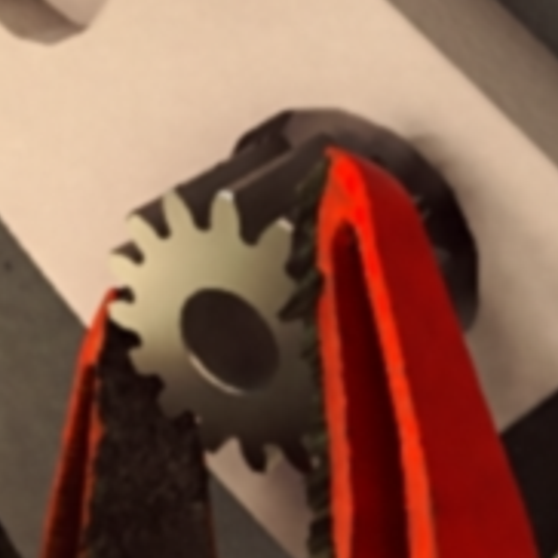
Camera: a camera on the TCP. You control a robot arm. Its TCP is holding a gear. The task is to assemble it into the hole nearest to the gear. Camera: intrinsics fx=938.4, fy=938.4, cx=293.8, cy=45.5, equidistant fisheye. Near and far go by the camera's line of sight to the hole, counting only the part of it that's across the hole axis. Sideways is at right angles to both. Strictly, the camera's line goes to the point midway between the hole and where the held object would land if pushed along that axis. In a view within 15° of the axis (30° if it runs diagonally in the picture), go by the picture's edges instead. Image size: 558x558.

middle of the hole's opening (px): (336, 256)
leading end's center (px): (324, 265)
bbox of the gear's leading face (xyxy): [210, 131, 455, 386]
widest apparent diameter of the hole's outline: 307 px
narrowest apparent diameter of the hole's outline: 239 px
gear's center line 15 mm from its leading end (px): (270, 309)
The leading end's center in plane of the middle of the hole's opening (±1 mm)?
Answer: yes
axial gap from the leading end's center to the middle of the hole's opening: 0.9 mm
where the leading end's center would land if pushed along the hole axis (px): (327, 263)
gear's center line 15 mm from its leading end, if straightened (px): (267, 307)
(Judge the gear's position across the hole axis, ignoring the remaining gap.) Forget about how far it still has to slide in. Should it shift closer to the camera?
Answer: Yes
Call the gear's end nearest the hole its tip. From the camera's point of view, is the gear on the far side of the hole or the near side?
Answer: The far side
